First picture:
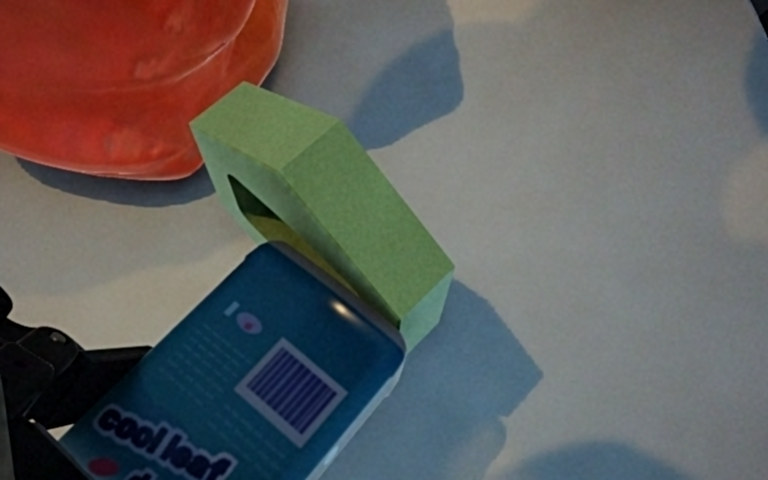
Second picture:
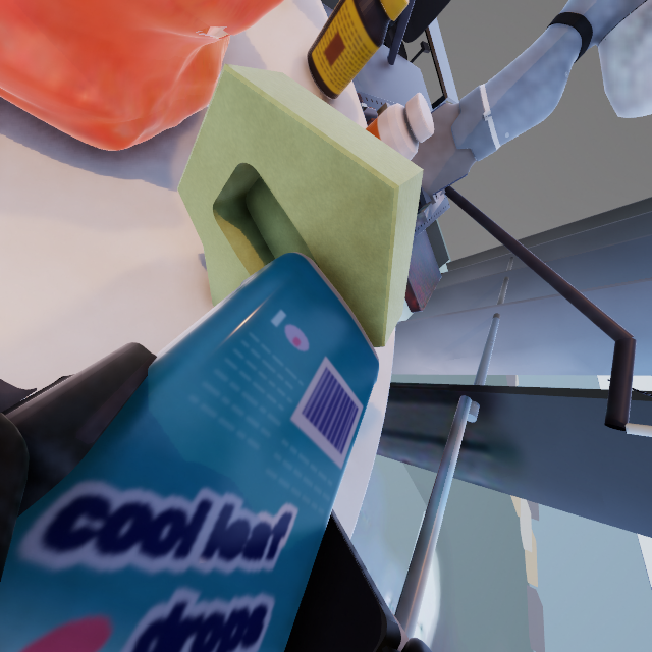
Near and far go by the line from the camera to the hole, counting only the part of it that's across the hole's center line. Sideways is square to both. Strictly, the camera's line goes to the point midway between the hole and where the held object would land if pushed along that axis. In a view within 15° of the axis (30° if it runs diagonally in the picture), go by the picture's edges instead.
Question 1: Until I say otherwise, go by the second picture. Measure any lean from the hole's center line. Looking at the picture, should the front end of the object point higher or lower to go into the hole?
lower

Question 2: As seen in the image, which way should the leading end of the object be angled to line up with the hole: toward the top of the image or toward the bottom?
bottom

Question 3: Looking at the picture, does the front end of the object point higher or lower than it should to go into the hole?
higher

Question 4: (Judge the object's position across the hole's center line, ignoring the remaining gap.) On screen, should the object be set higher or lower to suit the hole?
higher

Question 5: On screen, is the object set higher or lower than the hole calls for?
lower

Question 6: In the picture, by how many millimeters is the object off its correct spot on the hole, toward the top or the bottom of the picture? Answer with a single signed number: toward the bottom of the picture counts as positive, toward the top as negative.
+28.4 mm

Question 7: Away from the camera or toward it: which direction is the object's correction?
Away from the camera.

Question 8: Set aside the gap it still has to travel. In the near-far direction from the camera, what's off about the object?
It's too near the camera.

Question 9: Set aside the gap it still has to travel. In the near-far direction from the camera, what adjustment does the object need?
Move it farther from the camera.

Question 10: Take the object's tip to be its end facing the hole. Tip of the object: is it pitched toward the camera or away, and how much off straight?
Away, 3°

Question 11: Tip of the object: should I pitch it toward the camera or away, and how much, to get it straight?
Toward, 3°
